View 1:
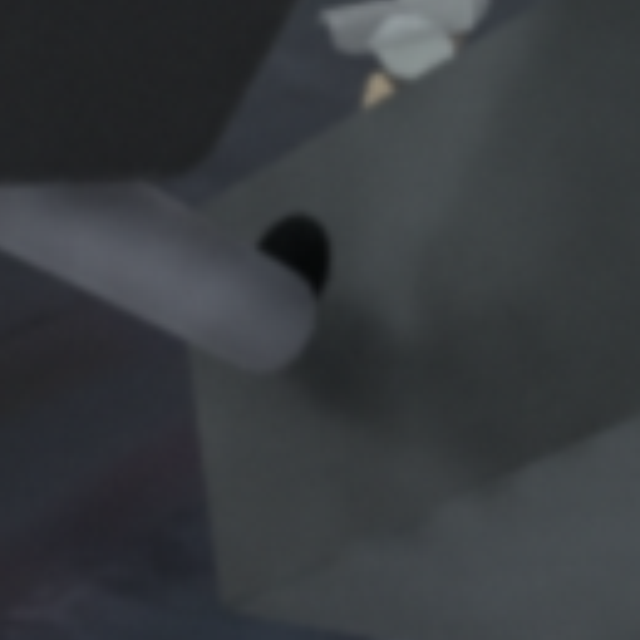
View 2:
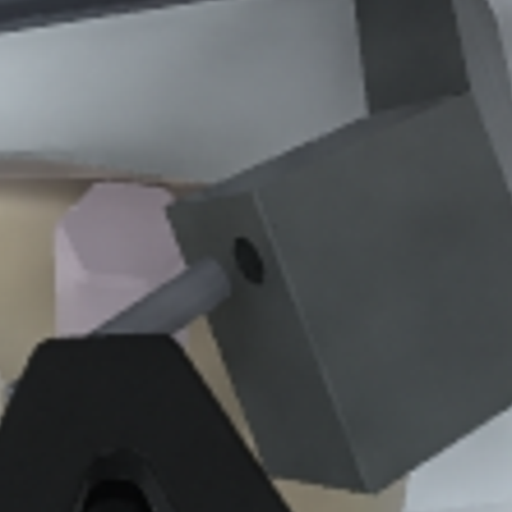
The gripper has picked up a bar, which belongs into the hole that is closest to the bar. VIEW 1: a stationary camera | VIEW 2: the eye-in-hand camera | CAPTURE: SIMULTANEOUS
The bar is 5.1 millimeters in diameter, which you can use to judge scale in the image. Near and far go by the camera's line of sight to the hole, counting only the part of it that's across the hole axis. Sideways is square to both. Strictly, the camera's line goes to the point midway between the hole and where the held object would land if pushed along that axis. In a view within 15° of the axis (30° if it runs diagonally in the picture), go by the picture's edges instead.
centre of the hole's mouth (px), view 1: [288, 269]
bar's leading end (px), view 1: [274, 323]
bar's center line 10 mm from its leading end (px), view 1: [93, 224]
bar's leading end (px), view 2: [217, 276]
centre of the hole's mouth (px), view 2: [248, 260]
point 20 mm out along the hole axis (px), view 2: [91, 338]
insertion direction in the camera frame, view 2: [0.78, -0.30, 0.55]
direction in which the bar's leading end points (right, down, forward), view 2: [0.72, -0.39, 0.57]
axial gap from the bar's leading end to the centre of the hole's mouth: 2.1 mm
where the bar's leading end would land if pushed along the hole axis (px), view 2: [233, 268]
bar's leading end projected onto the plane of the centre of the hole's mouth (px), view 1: [310, 338]
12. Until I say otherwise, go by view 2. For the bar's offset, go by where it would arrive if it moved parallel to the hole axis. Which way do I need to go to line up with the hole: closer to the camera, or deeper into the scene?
Closer to the camera.
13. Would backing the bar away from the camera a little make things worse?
Yes
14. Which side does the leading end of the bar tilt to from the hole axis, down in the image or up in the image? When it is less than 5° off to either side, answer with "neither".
up
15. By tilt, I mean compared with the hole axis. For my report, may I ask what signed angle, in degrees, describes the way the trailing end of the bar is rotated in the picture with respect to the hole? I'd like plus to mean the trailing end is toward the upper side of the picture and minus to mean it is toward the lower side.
-7°
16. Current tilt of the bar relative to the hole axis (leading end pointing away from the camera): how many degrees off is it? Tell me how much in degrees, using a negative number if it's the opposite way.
+1
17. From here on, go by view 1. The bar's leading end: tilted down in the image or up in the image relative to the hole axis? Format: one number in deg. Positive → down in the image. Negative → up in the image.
+5
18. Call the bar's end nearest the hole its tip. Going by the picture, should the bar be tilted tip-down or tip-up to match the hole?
tip-up
